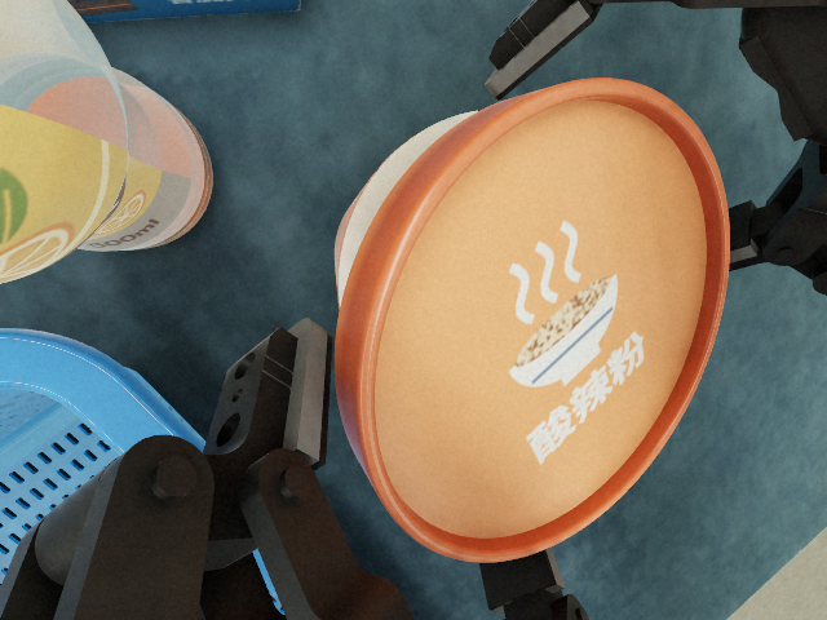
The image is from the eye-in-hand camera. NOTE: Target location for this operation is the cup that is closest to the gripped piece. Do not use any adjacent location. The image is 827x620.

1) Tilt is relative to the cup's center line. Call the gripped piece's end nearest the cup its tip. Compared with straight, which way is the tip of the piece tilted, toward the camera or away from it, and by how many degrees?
Toward the camera, 14°

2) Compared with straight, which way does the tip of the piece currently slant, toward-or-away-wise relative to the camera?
Toward the camera

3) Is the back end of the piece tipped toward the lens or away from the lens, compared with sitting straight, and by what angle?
Away from the lens, 14°

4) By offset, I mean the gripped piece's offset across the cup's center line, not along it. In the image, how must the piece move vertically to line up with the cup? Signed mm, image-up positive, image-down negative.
+9 mm

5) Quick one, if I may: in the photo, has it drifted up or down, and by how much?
Down, 9 mm

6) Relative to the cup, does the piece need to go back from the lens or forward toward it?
Back from the lens, 1 mm.

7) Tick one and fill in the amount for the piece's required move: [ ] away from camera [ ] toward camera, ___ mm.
Away from camera, 1 mm

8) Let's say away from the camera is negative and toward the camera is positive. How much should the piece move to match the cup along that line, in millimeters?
-1 mm
